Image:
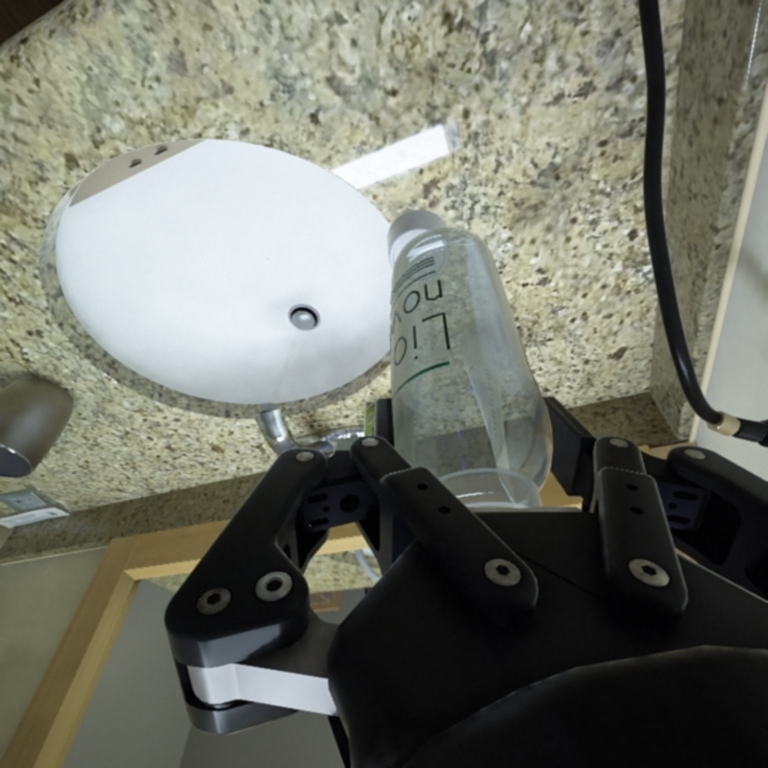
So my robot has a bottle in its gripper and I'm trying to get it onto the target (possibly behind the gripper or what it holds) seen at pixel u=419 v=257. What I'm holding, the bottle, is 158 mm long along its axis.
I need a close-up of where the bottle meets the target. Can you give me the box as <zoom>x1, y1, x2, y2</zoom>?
<zoom>350, 210, 600, 460</zoom>
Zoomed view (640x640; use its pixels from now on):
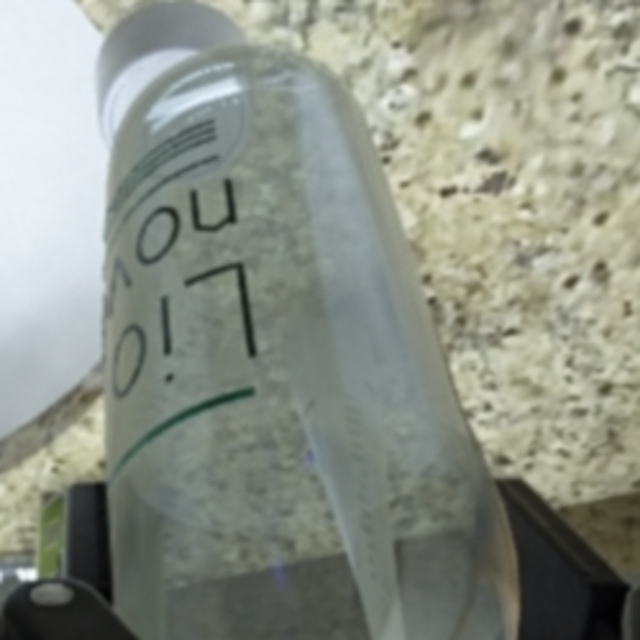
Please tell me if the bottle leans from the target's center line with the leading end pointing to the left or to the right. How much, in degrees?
1° left
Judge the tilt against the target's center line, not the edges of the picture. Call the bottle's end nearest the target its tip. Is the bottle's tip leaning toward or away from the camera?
It's leaning toward the camera.
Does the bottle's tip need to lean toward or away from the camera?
It needs to lean away from the camera.
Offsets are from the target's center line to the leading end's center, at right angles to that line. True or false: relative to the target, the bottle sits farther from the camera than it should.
True
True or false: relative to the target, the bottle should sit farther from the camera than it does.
False
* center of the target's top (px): [177, 121]
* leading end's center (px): [236, 158]
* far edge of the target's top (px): [185, 187]
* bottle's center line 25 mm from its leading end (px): [247, 231]
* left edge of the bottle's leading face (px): [112, 176]
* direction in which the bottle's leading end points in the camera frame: [0.00, -0.76, 0.65]
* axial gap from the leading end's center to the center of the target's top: 5 mm
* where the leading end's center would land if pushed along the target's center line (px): [234, 145]
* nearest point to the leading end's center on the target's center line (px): [177, 134]
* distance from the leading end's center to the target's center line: 14 mm
